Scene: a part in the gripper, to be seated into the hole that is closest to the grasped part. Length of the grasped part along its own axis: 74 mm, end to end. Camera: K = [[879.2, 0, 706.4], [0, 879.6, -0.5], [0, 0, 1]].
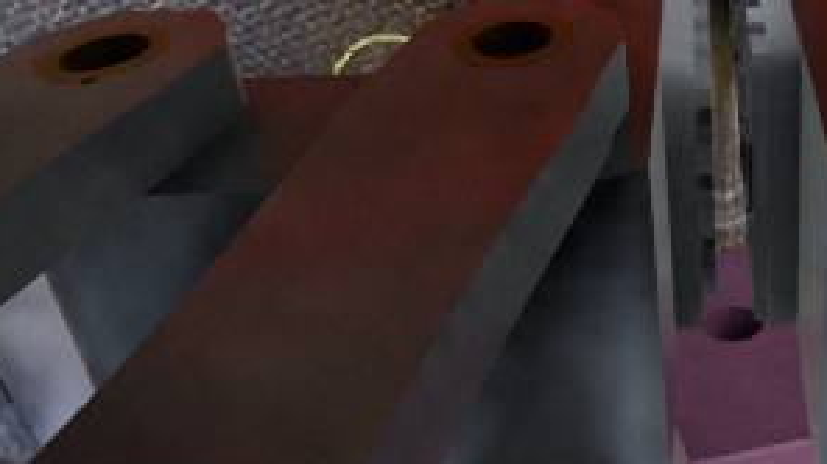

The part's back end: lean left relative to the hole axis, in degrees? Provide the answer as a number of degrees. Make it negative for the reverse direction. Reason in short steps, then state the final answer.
Leading end at (724, 221)
20 mm back along its center line: (720, 75)
If it were straight, that would be at (721, 74)
The difference has a component of 0.3 px left
At about 8.06 px/mm, that's 0.3 / 8.06 = 0.0 mm
Its back end leans asin(0.0 / 20) = 0° that way
Answer: 0
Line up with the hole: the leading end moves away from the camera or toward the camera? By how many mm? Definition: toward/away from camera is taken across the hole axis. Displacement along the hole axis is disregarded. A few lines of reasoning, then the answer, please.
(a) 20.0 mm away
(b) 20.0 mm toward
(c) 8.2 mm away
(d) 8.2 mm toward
Leading end at (724, 221), hole at (732, 323)
Gap along the axis ≈ 20.4 mm
Pushed straight in, it lands at (728, 359)
Its miss has a component of 35.9 px toward the camera
Scale that way ≈ 4.36 px/mm
Offset = 35.9 / 4.36 = 8.2 mm
Answer: c
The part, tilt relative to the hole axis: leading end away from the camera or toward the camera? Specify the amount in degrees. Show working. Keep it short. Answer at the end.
If it were straight, the part would be seen about 63° from end-on
It's seen about 61° from end-on
Its back end leans 63 - 61 = 2° toward the camera, so its leading end points away from the camera
Answer: 2° away
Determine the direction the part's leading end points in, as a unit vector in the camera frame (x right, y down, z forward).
[0.03, 0.96, 0.26]
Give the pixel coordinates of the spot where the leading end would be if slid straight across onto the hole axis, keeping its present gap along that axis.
(728, 192)
